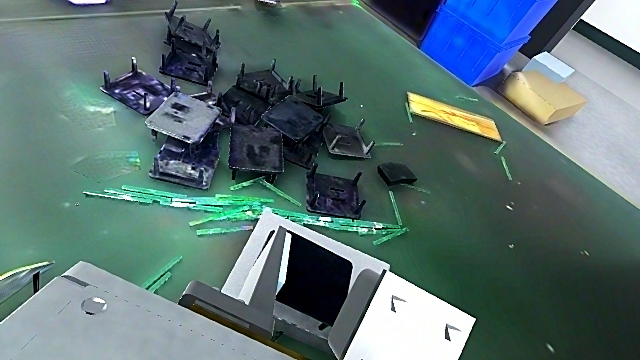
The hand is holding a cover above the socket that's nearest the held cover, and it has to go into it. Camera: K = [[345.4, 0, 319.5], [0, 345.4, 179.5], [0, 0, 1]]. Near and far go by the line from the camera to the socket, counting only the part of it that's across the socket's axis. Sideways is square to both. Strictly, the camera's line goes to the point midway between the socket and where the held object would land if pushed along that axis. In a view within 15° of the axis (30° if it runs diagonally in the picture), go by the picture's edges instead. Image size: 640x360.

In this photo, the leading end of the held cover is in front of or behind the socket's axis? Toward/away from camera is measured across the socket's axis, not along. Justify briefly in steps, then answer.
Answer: Leading end at [297, 289], socket at [295, 268]
Gap along the axis ≈ 8.3 mm
Pushed straight in, it lands at [294, 295]
Its miss has a component of 23.3 px toward the viewer
Scale that way ≈ 1.58 px/mm
Offset = 23.3 / 1.58 = 14.7 mm
Final answer: in front

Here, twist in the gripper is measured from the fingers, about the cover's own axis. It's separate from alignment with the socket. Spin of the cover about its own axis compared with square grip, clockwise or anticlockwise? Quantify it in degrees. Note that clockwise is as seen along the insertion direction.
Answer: 1° clockwise

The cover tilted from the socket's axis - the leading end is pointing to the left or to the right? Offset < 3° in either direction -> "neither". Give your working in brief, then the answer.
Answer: Leading end at [297, 289]
10 mm back along its center line: [305, 281]
If it were straight, that would be at [302, 281]
The difference has a component of 2.2 px to the right
At about 1.91 px/mm, that's 2.2 / 1.91 = 1.2 mm
Its top leans asin(1.2 / 10) = 7° that way, so its leading end points to the left
Final answer: left

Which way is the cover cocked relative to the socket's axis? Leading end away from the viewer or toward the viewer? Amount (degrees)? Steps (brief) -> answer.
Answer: Leading end at [297, 289]
10 mm back along its center line: [305, 281]
If it were straight, that would be at [302, 281]
The difference has a component of 1.5 px away from the viewer
At about 1.72 px/mm, that's 1.5 / 1.72 = 0.9 mm
Its top leans asin(0.9 / 10) = 5° that way, so its leading end points toward the viewer
Final answer: 5° toward

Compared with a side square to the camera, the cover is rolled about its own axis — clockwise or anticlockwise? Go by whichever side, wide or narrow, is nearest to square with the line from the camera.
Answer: anticlockwise
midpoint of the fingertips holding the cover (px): [314, 276]
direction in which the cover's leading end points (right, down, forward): [-0.44, 0.62, 0.65]
